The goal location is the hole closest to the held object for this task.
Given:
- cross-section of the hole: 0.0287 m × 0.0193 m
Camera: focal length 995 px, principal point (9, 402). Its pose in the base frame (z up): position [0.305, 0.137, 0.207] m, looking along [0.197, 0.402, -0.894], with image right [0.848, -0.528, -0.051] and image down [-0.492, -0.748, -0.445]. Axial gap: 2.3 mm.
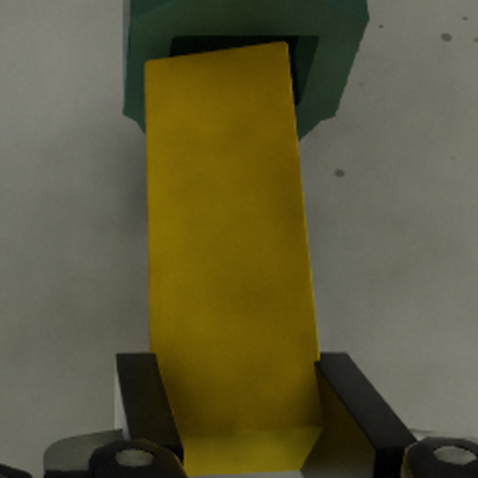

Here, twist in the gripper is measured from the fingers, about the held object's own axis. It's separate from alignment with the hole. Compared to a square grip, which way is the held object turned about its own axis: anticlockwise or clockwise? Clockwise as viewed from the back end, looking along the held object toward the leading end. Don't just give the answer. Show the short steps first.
Across its leading end, its midline runs from (149, 91) to (287, 72)
Square in the fingers, that would run from (148, 81) to (285, 82)
So it's rolled about 11° anticlockwise
Answer: Anticlockwise
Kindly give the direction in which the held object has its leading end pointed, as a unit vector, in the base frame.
[0.57, 0.82, 0.00]
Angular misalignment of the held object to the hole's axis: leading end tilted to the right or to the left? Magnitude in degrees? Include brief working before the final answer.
Leading end at (217, 81)
50 mm back along its center line: (229, 288)
If it were straight, that would be at (228, 288)
The difference has a component of 0.7 px to the right
At about 5.62 px/mm, that's 0.7 / 5.62 = 0.1 mm
Its back end leans asin(0.1 / 50) = 0° that way
Answer: 0°
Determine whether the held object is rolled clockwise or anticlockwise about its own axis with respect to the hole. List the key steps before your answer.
Across its leading end, its midline runs from (149, 91) to (287, 72)
Matched to the hole, that would run from (148, 82) to (285, 81)
So it's rolled about 11° anticlockwise
Answer: Anticlockwise
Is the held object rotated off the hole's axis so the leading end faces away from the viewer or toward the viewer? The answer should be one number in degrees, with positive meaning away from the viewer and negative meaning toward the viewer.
0
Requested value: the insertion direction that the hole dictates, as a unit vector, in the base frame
[0.57, 0.82, 0.00]
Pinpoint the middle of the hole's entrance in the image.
(238, 72)
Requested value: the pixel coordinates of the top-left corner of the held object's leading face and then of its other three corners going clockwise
(143, 58), (287, 38), (286, 104), (153, 121)
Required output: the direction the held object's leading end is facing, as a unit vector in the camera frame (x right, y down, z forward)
[0.05, -0.90, 0.44]
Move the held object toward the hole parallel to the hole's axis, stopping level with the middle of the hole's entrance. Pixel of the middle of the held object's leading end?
(216, 73)
